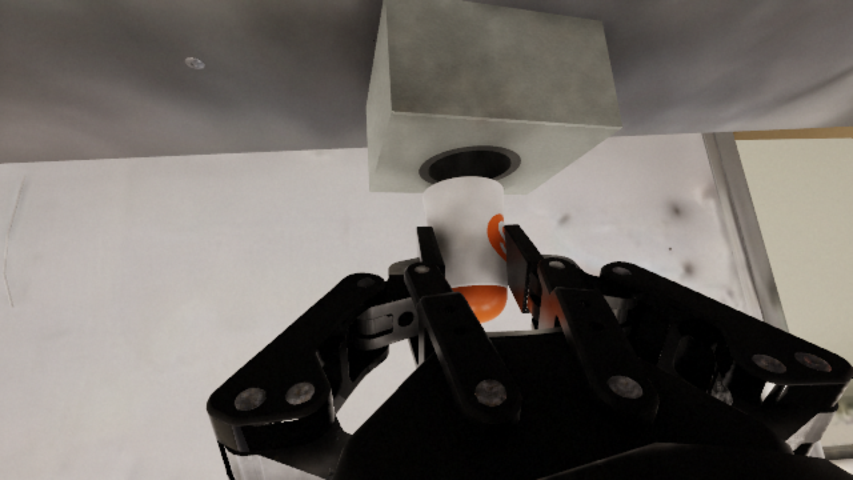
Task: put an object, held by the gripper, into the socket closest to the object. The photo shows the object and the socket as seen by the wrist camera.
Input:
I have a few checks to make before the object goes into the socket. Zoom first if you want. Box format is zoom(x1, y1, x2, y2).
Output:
zoom(330, 90, 600, 360)
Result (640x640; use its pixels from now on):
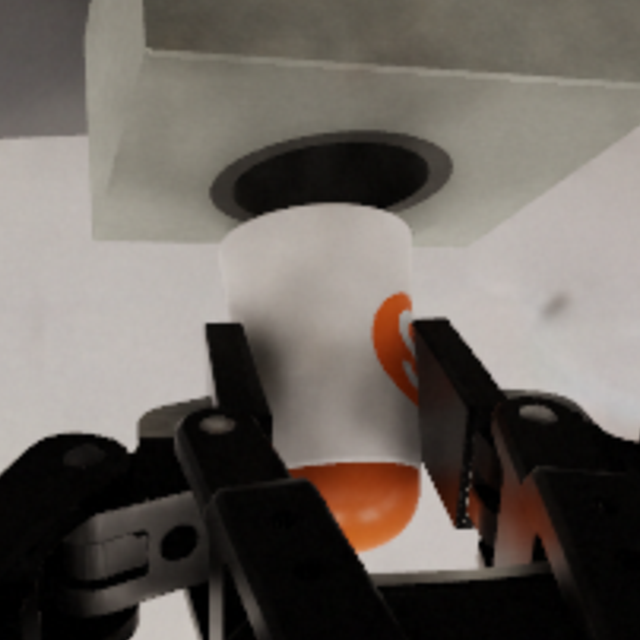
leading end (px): (313, 248)
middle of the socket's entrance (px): (329, 186)
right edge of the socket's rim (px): (429, 174)
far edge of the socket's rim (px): (332, 220)
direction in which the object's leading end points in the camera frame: [-0.05, -0.95, 0.31]
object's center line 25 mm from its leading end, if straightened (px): (326, 376)
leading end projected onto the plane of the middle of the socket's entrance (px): (308, 191)
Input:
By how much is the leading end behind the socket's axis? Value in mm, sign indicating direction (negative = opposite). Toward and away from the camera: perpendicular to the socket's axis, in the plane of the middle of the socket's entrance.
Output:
2
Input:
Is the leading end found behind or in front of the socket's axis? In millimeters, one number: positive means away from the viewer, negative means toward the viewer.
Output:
2
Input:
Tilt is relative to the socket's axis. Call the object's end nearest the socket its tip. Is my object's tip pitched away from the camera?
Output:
Yes.
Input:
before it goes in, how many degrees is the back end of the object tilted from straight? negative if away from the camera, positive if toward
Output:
+5°
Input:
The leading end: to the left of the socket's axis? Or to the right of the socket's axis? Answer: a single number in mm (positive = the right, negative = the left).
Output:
-4
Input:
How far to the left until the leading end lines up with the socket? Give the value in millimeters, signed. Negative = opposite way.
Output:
-4
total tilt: 5°
